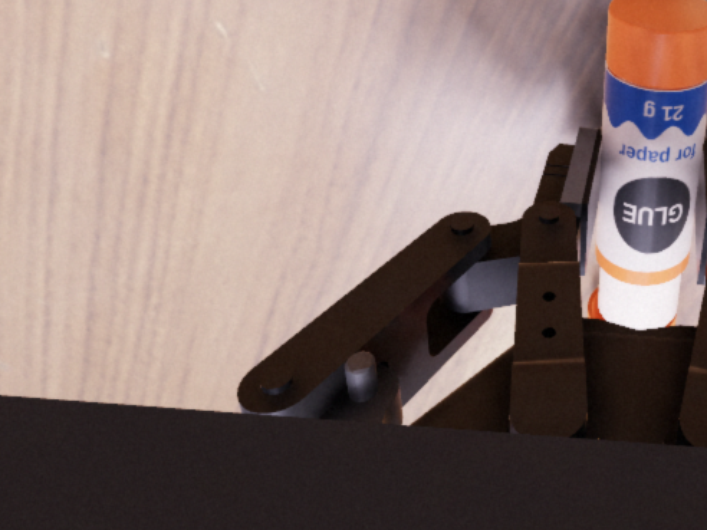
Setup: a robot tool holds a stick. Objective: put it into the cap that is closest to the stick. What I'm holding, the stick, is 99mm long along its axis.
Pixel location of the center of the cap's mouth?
(632,306)

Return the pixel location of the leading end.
(637,303)

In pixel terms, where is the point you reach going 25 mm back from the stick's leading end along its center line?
(643,240)

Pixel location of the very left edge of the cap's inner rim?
(591,303)

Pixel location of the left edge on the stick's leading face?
(598,300)

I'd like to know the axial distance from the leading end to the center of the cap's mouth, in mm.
1.6

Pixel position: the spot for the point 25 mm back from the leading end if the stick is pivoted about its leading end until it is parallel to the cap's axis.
(642,239)

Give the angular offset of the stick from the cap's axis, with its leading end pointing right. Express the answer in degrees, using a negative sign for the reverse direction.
-0.7

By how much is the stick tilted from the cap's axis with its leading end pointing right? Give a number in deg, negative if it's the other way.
-0.7

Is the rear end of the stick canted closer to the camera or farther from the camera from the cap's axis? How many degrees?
1.0 deg closer

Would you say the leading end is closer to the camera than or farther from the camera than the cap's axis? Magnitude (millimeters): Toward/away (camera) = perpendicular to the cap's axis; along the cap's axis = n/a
0.2 mm closer

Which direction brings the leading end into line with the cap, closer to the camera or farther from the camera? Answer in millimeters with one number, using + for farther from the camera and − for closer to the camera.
0.2

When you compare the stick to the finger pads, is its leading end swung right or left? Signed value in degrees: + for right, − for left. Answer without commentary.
0.0
